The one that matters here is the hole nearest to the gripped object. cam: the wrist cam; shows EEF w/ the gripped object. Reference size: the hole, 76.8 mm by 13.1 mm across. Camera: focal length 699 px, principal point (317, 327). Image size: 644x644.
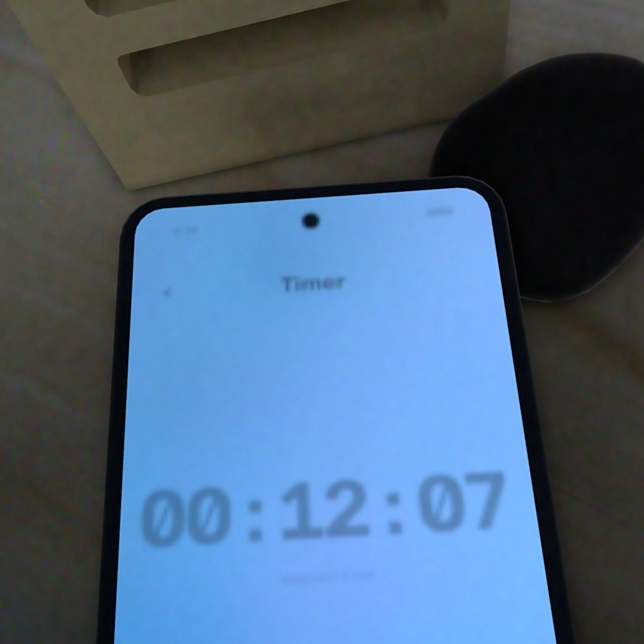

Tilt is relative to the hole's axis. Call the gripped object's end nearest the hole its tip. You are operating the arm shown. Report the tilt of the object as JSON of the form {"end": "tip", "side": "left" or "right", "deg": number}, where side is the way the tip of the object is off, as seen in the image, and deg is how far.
{"end": "tip", "side": "right", "deg": 6}
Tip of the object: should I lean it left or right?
Left.
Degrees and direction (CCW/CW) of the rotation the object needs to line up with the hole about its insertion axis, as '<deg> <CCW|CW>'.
5 CCW
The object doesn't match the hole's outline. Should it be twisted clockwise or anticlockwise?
anticlockwise
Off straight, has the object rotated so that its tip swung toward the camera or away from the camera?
Toward the camera
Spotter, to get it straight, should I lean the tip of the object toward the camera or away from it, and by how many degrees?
Away from the camera, 7°
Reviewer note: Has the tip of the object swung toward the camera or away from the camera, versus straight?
The tip has swung 7° toward the camera.
